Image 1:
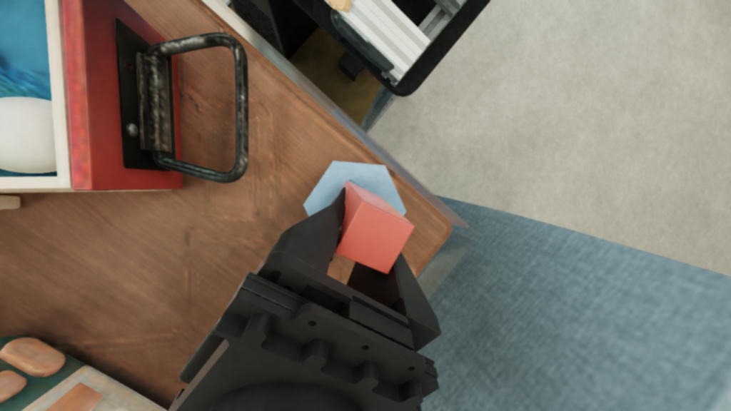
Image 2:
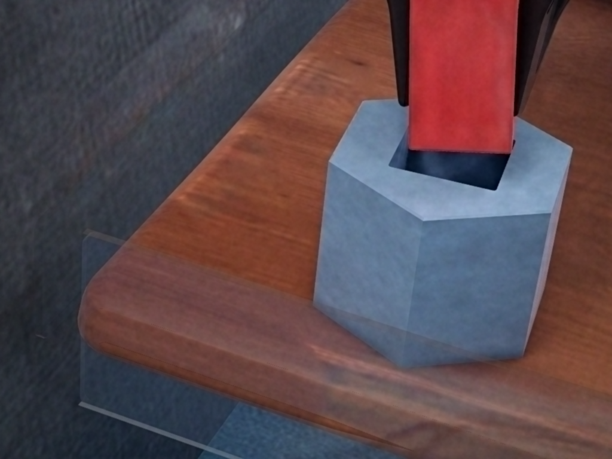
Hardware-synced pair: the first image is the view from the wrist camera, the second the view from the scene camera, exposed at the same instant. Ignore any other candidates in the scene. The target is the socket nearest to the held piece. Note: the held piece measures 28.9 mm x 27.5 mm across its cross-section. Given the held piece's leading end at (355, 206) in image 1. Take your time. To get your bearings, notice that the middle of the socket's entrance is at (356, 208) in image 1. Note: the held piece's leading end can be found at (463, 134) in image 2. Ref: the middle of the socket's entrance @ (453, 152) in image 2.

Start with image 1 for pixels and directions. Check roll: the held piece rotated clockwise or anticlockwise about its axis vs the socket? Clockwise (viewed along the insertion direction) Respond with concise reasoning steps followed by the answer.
Across its leading end, its midline runs from (346, 224) to (364, 189)
Matched to the socket, that would run from (344, 222) to (367, 190)
So it's rolled about 8° anticlockwise
Answer: anticlockwise
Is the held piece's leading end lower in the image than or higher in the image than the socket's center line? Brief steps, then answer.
Leading end at (355, 206), socket at (356, 208)
Gap along the axis ≈ 6.9 mm
Pushed straight in, it lands at (354, 206)
Its miss has a component of 2.2 px toward the top of the picture
Scale that way ≈ 1.4 px/mm
Offset = 2.2 / 1.4 = 1.6 mm
Answer: higher
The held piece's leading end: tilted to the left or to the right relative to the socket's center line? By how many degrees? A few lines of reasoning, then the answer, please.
Leading end at (355, 206)
50 mm back along its center line: (371, 231)
If it were straight, that would be at (366, 213)
The difference has a component of 4.6 px to the right
At about 1.99 px/mm, that's 4.6 / 1.99 = 2.3 mm
Its tail end leans asin(2.3 / 50) = 3° that way, so its leading end points to the left
Answer: left, 3°
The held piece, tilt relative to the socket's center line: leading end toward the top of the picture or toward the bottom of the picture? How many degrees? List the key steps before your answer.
Leading end at (355, 206)
50 mm back along its center line: (371, 231)
If it were straight, that would be at (366, 213)
The difference has a component of 18.9 px toward the bottom of the picture
At about 2.0 px/mm, that's 18.9 / 2.0 = 9.4 mm
Its tail end leans asin(9.4 / 50) = 11° that way, so its leading end points toward the top of the picture
Answer: up, 11°
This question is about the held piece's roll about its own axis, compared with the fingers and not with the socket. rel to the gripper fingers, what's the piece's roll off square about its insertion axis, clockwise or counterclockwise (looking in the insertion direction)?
counterclockwise
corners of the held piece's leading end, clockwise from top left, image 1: (346, 179), (382, 198), (364, 232), (327, 215)
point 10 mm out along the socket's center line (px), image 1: (358, 209)
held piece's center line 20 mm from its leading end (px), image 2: (464, 68)
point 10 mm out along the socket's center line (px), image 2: (457, 123)
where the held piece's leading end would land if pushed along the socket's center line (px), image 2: (459, 155)
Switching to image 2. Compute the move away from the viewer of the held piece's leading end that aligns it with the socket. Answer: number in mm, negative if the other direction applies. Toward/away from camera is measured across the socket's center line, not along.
+0.8
